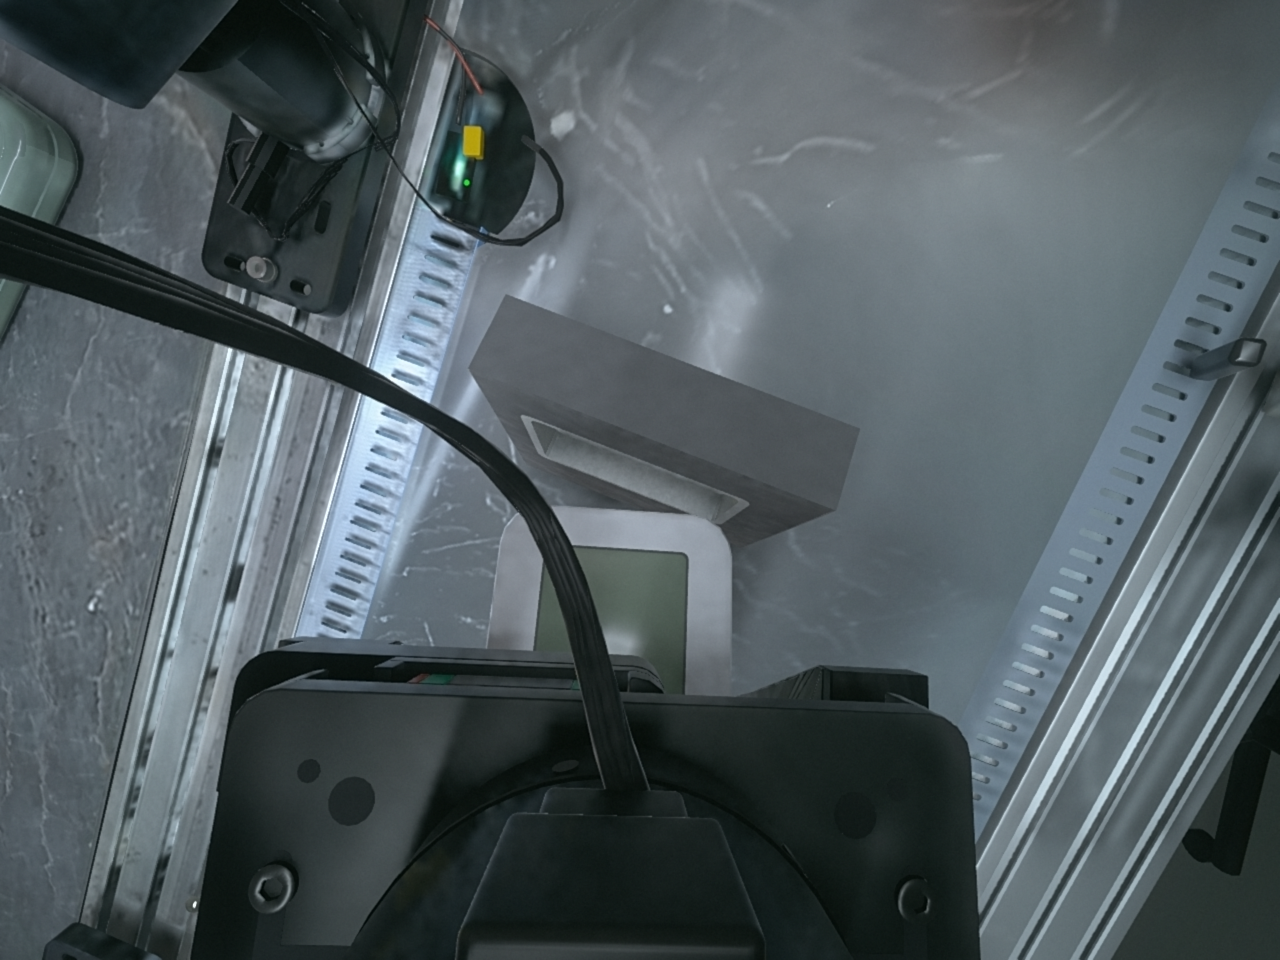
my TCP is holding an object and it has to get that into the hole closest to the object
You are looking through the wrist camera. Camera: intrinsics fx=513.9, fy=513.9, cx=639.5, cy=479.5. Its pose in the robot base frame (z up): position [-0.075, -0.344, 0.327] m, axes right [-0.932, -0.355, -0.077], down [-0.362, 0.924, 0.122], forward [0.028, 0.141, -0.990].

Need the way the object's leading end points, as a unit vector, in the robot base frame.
[0.30, -0.86, -0.40]
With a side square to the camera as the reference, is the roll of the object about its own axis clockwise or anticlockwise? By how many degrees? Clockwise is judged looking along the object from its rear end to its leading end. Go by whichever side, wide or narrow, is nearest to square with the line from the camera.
clockwise, 1°
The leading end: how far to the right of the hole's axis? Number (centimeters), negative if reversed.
0.19
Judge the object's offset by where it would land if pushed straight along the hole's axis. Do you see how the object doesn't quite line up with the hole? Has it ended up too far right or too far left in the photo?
It's ended up too far right.
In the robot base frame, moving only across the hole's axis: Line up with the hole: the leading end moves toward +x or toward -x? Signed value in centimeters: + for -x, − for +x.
-0.19
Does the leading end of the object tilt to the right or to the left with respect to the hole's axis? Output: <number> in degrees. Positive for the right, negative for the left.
-17
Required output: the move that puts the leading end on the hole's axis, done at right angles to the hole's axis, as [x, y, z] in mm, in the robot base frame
[1.9, 0.0, 0.0]
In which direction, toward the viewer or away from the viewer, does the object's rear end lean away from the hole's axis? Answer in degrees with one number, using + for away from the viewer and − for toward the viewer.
-4
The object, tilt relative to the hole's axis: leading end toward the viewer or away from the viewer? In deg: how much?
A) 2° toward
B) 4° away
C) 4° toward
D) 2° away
B
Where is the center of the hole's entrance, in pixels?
x=631, y=475
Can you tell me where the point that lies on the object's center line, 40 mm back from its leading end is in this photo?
x=610, y=636
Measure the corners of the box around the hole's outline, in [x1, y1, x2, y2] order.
[529, 418, 740, 521]
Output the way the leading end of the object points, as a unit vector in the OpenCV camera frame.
[0.05, -0.96, 0.29]
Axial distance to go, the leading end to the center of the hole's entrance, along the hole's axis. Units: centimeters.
1.80 cm
